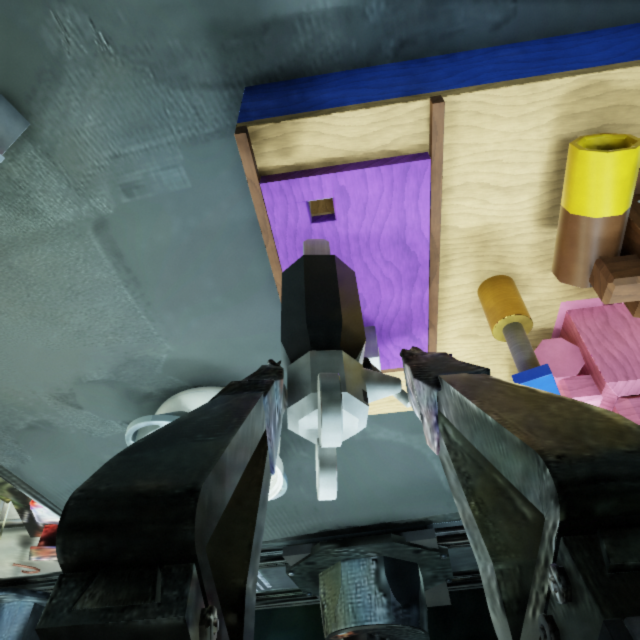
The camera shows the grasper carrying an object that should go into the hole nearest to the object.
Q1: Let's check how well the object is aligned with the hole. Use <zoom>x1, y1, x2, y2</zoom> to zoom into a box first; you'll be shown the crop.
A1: <zoom>220, 160, 400, 340</zoom>
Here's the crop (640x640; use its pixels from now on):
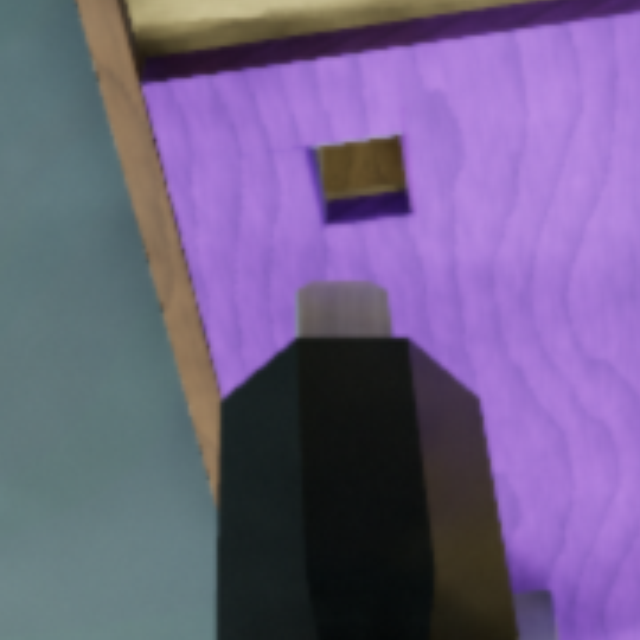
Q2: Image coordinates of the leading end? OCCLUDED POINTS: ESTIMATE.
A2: [339, 307]
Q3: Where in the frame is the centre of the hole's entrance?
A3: [361, 182]
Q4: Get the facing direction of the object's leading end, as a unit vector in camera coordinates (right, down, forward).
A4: [-0.05, -0.68, 0.74]
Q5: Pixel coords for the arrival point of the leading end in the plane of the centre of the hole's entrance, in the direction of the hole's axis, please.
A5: [335, 150]
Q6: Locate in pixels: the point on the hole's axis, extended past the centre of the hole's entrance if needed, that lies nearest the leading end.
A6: [369, 340]
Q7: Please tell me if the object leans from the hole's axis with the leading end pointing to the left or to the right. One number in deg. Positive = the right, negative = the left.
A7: -1
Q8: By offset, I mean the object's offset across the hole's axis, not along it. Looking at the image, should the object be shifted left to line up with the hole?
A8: No
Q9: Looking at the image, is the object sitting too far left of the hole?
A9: Yes
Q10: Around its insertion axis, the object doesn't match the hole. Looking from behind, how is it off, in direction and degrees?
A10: Clockwise by 10°
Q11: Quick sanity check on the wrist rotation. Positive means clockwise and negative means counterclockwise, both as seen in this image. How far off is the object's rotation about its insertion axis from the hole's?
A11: 10°
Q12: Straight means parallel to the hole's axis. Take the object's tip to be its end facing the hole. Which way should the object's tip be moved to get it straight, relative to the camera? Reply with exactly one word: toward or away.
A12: toward
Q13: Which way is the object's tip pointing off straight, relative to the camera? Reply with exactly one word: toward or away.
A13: away
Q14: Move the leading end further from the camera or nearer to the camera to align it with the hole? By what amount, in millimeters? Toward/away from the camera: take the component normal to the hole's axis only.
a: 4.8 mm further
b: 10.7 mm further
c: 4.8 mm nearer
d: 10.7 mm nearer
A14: a
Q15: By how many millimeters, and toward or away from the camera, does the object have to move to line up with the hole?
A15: 4.8 mm away from the camera.
